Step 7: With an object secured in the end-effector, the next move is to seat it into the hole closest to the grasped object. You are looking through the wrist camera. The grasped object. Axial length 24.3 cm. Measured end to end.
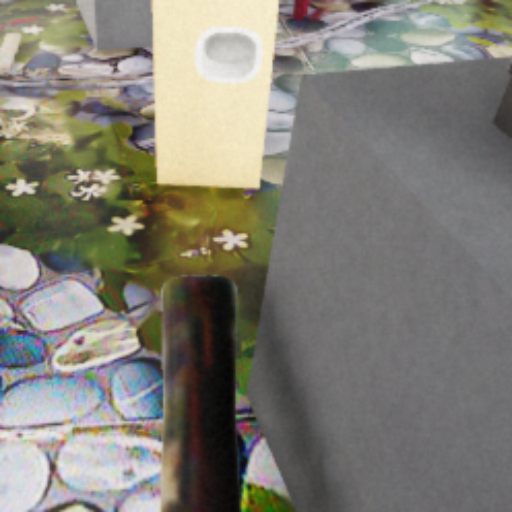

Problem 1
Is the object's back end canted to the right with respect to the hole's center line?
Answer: Yes
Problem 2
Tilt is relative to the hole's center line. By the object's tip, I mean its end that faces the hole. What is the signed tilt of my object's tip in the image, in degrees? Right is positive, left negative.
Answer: -6.4°
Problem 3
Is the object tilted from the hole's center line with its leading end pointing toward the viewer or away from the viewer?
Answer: Toward
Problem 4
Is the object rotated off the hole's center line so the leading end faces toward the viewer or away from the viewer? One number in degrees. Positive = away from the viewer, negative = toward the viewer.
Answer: -12.5
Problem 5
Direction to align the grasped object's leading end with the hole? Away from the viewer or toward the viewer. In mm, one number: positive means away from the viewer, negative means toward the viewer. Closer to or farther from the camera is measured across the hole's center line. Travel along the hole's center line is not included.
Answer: -14.3
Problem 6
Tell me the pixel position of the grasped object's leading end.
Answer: (199,289)
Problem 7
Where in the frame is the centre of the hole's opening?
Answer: (228,55)
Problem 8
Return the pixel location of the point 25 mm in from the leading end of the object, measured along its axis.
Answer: (199,343)
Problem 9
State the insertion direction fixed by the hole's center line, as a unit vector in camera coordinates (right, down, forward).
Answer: [0.13, -0.73, 0.67]
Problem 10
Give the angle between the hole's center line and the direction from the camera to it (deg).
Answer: 19.7
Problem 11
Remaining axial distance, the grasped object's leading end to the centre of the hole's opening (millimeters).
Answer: Hard to tell at this size: about 179 to 222 mm. A closer look would help.
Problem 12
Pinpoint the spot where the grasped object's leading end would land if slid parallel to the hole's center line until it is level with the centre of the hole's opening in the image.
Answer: (227,81)
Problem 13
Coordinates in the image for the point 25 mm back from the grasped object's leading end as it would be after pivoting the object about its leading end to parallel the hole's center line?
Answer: (193,332)
